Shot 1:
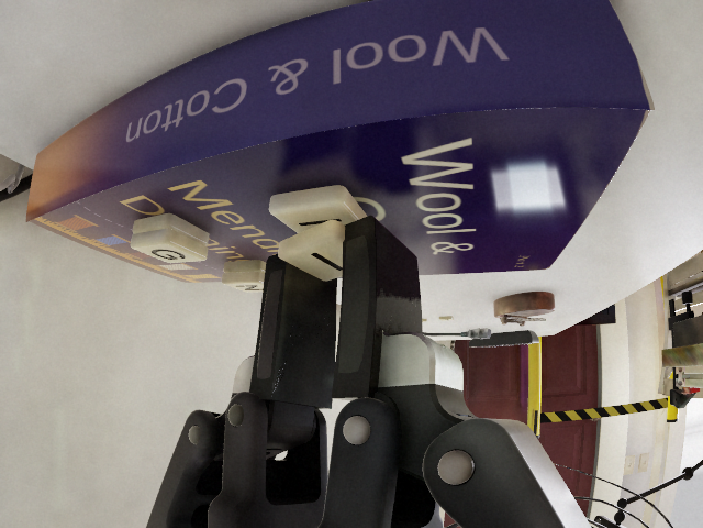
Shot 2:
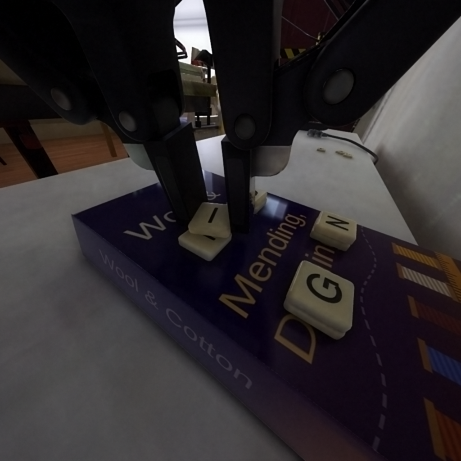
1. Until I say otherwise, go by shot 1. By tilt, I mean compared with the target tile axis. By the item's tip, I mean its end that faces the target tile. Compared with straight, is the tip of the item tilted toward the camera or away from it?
The tip is tilted 10.8° away from the camera.
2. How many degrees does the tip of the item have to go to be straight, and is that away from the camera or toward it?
10.8°, toward the camera
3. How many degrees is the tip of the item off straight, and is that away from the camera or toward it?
10.8°, away from the camera
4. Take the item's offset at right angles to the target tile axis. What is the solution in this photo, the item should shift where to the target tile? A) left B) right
A
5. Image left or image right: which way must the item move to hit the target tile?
Image left
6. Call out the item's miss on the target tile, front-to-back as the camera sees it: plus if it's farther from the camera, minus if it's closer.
+6 mm
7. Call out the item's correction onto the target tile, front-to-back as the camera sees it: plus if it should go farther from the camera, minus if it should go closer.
-6 mm
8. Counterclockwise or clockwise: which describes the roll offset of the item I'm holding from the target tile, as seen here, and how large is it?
Counterclockwise, 17.9°.
